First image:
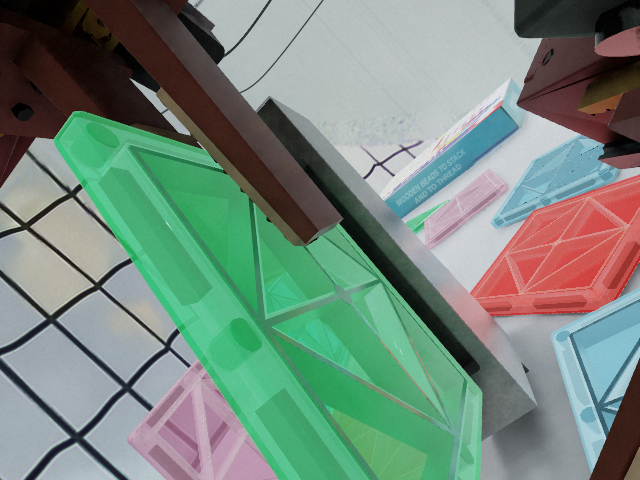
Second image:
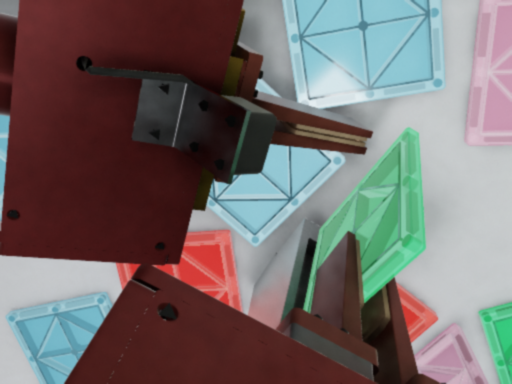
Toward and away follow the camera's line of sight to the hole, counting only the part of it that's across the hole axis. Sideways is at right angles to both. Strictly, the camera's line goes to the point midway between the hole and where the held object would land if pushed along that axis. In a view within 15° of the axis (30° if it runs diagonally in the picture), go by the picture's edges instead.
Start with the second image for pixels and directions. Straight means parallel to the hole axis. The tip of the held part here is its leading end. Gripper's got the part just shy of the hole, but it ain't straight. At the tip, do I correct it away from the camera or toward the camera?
Toward
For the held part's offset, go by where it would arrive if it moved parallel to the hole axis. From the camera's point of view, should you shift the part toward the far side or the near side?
The near side
